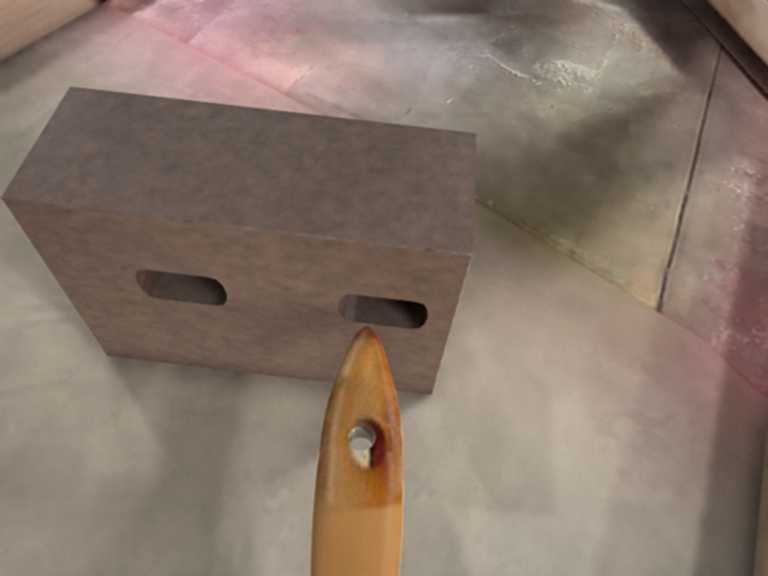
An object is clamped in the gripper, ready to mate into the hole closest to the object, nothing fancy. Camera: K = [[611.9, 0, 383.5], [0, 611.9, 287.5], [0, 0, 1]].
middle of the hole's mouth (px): (382,312)
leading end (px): (366,328)
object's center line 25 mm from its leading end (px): (362,416)
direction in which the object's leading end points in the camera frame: [0.03, -0.83, 0.56]
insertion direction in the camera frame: [0.10, -0.82, 0.57]
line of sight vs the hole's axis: 58 degrees
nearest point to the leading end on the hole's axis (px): (380,334)
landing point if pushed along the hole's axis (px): (369,306)
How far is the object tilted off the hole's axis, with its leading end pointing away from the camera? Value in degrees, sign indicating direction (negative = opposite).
-1
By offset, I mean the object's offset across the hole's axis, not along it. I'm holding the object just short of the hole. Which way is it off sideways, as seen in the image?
Left.
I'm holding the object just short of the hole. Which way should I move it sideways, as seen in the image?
Right.
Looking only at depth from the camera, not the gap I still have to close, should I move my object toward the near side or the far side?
Toward the far side.
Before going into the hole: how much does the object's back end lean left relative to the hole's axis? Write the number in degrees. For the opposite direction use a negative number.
-4
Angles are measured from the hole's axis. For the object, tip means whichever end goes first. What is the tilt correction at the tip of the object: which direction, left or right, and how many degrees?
Right, 4°
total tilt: 4 degrees
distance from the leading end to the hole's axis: 4.3 mm
